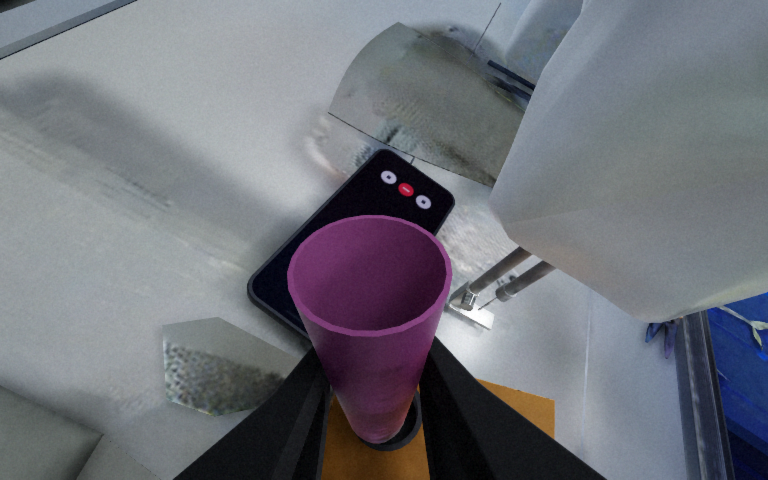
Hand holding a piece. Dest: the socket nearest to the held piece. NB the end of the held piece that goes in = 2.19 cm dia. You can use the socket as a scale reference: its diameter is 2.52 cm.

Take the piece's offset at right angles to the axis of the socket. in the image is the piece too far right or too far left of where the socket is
too far left
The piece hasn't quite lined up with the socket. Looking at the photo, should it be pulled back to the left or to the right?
It should be pulled back to the right.
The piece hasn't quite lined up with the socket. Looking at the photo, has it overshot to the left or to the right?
It has overshot to the left.
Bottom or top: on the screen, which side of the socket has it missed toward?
bottom
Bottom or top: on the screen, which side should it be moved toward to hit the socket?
top
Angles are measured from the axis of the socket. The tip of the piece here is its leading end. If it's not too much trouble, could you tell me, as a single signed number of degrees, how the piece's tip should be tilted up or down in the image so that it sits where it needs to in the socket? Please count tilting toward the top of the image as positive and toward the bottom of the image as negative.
+10°
